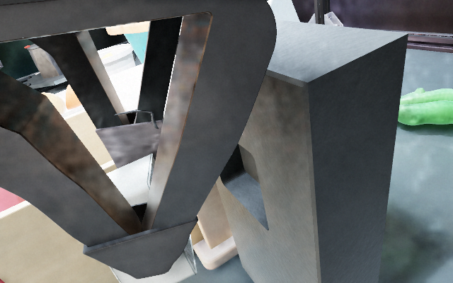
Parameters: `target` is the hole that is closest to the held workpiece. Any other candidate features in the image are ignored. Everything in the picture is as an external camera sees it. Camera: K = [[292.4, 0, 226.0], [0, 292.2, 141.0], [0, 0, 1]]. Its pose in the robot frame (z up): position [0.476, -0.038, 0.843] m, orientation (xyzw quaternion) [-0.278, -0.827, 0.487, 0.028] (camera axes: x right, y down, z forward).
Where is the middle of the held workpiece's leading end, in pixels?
[172, 207]
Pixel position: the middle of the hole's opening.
[234, 172]
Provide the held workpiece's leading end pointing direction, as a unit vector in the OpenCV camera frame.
[0.91, -0.41, 0.10]
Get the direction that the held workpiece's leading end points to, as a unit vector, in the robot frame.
[-0.97, 0.21, 0.08]
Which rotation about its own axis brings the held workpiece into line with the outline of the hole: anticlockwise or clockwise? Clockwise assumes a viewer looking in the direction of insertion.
Clockwise
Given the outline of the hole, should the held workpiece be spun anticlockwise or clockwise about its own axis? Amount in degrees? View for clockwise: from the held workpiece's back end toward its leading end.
17° clockwise
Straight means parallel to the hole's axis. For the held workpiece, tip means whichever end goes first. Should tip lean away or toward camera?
away
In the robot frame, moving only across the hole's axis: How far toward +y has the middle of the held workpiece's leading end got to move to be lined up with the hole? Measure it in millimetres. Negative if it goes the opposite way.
0.1
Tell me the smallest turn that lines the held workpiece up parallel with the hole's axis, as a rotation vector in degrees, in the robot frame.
[0, -5, 12]
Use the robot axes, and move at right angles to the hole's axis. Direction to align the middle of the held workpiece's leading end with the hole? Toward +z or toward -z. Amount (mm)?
0.1 mm +z
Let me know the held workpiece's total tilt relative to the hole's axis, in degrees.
13
